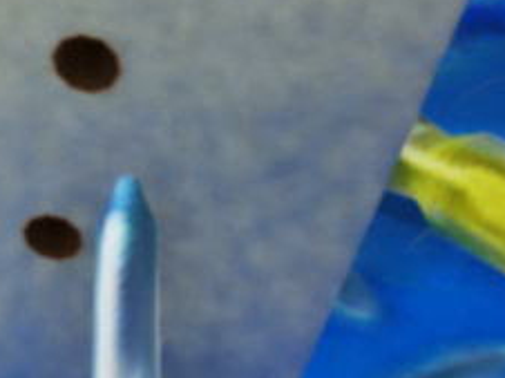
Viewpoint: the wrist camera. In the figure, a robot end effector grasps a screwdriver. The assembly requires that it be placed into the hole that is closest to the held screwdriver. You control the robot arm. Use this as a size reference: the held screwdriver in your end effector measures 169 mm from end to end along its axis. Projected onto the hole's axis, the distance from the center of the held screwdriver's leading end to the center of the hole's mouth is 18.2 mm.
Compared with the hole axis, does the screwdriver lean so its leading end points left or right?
Left
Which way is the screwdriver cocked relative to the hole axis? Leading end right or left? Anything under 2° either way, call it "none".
Left
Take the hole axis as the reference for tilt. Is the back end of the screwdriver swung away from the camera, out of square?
Yes
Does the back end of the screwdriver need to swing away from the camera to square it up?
No
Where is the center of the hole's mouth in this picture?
(86, 64)
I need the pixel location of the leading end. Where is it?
(127, 183)
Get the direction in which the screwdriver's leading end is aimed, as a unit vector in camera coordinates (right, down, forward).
[0.00, -0.83, 0.55]
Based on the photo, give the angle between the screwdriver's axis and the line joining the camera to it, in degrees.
44°
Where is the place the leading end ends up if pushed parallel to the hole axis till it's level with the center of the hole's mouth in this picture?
(151, 86)
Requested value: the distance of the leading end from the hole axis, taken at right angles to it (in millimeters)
7 mm
